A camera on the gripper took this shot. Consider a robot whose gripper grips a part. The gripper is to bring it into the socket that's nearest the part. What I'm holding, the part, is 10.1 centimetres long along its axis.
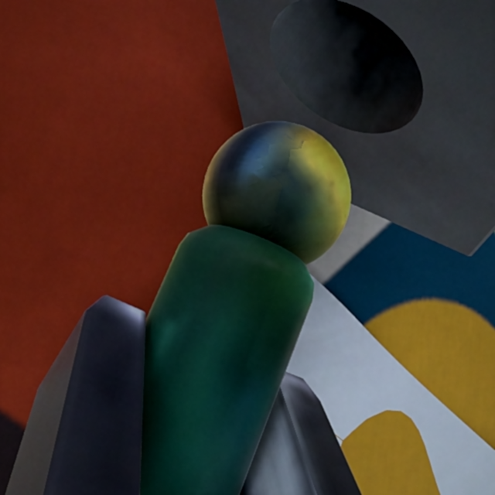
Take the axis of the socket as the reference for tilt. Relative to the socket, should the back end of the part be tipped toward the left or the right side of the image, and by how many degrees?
Toward the left side, 9.8 degrees
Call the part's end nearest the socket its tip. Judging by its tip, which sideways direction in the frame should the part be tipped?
Right
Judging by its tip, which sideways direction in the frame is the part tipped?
Left
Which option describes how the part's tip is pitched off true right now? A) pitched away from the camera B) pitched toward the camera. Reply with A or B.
B
